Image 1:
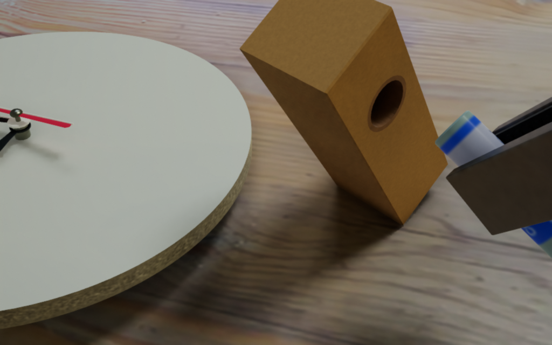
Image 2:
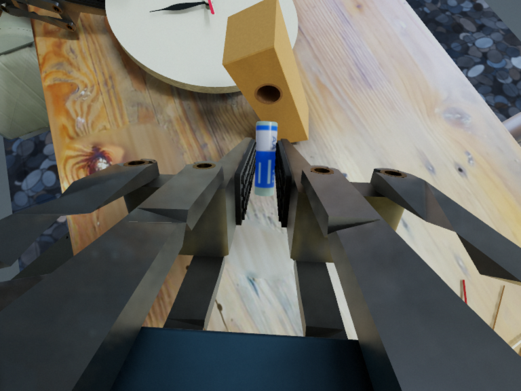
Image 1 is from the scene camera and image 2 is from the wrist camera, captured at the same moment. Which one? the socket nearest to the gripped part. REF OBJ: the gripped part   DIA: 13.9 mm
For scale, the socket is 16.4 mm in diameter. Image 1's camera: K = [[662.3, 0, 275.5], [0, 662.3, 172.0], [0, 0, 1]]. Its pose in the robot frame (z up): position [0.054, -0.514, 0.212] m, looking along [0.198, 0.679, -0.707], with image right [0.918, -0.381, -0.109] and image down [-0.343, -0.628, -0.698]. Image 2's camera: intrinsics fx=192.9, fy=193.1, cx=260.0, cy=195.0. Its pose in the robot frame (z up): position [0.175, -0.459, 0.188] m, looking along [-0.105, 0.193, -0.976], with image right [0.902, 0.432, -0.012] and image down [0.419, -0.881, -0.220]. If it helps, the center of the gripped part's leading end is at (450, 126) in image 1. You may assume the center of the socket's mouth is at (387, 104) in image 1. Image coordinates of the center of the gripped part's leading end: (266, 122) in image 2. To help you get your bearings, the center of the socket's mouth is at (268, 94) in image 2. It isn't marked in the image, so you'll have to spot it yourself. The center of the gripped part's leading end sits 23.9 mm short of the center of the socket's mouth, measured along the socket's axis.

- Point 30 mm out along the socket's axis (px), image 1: (467, 143)
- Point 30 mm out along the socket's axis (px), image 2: (266, 133)
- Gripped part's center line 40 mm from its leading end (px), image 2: (264, 183)
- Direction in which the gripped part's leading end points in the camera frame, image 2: [0.03, -0.97, -0.25]
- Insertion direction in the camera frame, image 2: [0.06, -0.97, 0.22]
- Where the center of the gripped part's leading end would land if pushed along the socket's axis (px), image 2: (268, 90)
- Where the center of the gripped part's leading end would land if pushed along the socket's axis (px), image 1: (387, 95)
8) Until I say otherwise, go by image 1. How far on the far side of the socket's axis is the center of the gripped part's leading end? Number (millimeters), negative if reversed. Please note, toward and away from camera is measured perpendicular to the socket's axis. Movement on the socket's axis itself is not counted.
-2.5
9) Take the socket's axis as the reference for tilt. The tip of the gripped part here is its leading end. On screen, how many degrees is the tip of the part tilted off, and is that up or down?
17.9°, up
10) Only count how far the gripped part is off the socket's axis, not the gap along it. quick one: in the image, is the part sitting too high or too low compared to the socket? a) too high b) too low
a
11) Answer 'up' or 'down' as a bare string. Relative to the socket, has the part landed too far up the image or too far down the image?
up
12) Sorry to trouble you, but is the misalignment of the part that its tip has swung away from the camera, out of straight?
No
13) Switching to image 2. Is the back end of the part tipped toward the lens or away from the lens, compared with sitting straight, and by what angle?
Away from the lens, 27.2°
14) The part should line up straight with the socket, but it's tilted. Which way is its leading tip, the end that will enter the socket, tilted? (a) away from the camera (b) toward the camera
b
